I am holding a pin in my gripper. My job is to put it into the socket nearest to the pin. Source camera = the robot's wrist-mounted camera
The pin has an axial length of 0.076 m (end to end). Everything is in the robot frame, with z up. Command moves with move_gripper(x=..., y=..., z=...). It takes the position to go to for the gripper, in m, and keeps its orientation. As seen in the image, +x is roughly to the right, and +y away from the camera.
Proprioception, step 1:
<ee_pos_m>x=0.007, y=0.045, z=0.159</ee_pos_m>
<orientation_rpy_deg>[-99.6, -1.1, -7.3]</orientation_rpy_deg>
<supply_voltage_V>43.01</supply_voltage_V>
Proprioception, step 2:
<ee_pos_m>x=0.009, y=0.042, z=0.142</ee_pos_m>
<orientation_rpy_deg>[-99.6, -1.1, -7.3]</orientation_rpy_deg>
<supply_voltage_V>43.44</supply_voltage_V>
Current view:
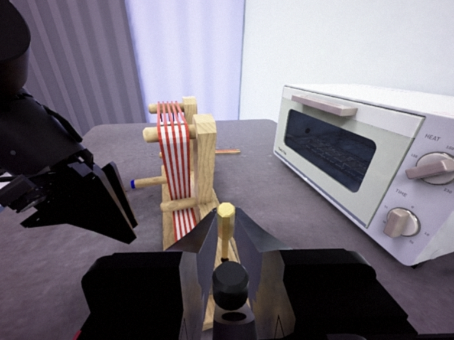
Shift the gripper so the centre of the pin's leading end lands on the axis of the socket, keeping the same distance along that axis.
move_gripper(x=0.009, y=0.042, z=0.142)
